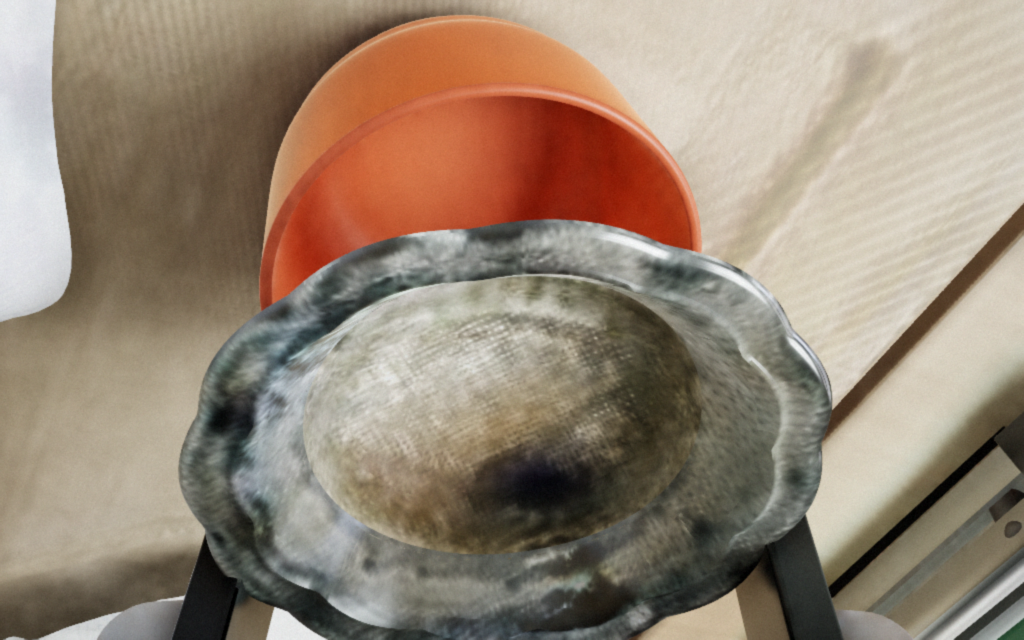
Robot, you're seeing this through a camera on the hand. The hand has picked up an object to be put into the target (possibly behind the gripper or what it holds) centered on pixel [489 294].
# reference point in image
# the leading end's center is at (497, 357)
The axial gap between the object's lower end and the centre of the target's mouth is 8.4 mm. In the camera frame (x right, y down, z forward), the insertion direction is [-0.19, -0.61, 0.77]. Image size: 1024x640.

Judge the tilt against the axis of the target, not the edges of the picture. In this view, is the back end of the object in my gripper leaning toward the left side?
Yes

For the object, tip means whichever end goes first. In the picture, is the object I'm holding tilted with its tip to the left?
No

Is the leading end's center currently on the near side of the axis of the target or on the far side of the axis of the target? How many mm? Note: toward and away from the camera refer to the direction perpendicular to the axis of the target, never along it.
far side, 6.5 mm

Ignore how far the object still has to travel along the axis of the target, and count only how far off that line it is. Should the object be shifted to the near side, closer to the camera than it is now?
Yes

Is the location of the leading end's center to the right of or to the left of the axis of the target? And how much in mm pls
left, 1.5 mm

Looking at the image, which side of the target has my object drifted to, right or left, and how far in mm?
Left, 1.5 mm

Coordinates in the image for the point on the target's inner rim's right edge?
(693, 237)

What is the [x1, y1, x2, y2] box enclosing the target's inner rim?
[273, 98, 691, 444]

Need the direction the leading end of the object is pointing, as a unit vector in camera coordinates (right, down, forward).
[-0.08, -0.63, 0.77]

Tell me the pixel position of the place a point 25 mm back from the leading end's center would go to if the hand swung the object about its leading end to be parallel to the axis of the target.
(528, 468)

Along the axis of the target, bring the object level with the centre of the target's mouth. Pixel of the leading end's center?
(488, 325)
